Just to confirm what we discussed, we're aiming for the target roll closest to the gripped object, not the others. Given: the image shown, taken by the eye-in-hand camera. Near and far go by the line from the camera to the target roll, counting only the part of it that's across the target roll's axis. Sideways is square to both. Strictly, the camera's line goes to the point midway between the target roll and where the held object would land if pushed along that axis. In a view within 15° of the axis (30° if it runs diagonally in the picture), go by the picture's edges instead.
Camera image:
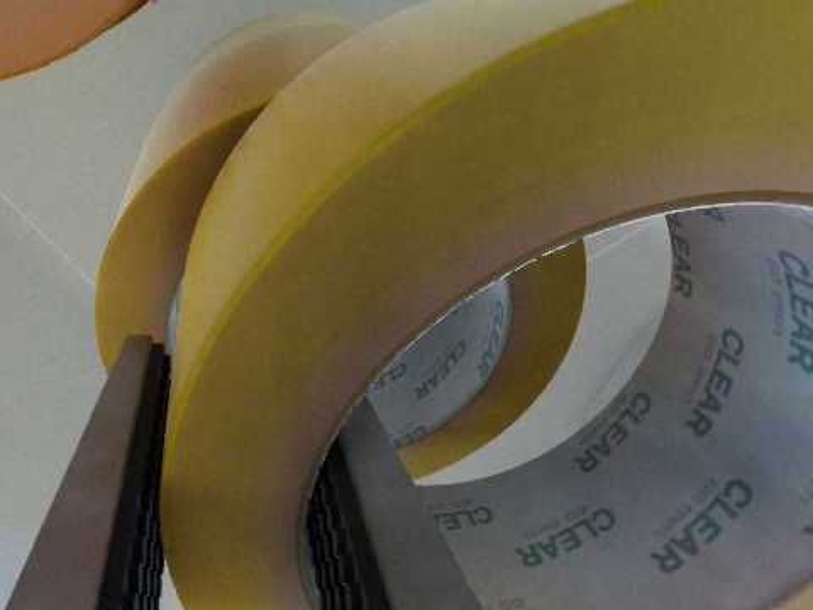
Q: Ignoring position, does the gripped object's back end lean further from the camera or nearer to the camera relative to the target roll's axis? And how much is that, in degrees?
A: Nearer, 7°
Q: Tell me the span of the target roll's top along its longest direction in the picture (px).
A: 499 px
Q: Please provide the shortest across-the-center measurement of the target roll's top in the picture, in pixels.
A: 402 px
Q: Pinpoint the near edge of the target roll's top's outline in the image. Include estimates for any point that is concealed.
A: (242, 110)
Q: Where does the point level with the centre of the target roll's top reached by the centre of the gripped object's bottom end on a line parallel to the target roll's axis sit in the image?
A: (446, 296)
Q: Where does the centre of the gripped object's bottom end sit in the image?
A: (459, 322)
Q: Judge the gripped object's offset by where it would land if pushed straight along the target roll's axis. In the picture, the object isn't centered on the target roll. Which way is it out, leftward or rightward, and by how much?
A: Rightward, 28.3 mm
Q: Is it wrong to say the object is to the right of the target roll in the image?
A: No
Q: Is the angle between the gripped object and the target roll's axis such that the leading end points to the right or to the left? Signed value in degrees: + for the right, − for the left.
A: -6
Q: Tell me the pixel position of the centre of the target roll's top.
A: (337, 348)
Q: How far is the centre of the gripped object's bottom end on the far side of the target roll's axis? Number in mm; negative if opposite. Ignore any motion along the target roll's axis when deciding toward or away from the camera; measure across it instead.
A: -4.7
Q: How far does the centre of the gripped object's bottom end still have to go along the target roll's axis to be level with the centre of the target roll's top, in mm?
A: 11.0 mm
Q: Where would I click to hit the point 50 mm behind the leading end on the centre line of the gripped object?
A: (572, 468)
